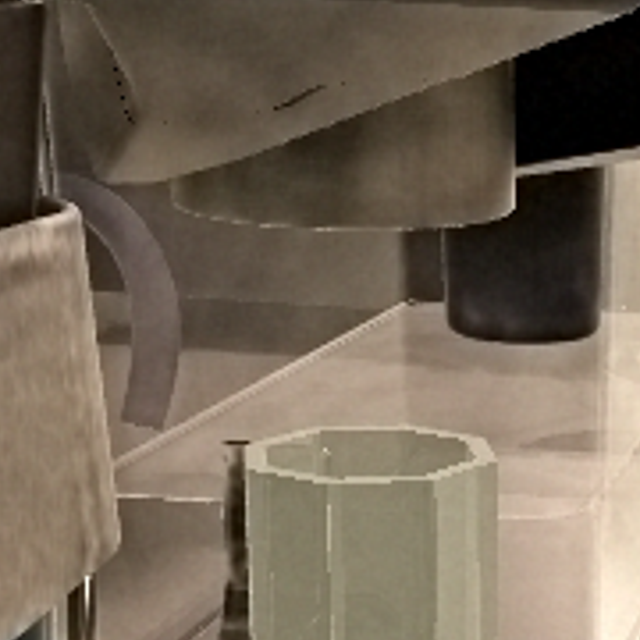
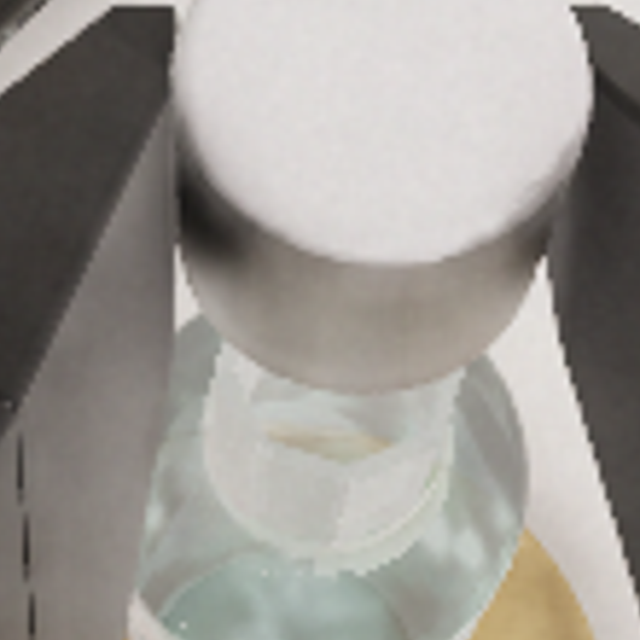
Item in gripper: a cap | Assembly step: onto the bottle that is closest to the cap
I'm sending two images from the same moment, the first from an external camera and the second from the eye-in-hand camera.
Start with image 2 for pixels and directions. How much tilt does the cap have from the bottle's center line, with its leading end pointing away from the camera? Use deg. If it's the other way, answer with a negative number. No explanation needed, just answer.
1.4
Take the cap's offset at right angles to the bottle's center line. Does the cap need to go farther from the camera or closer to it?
Closer to the camera, by 3.0 mm.
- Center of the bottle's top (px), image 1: [370, 452]
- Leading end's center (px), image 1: [347, 206]
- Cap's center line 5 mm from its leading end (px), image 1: [345, 133]
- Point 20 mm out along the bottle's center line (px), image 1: [364, 168]
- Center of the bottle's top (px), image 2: [342, 365]
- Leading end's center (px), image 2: [359, 226]
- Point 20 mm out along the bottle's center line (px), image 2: [363, 251]
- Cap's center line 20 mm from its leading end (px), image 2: [382, 75]
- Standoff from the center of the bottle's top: 17.1 mm
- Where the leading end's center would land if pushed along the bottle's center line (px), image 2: [342, 325]
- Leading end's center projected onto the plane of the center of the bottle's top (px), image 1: [352, 443]
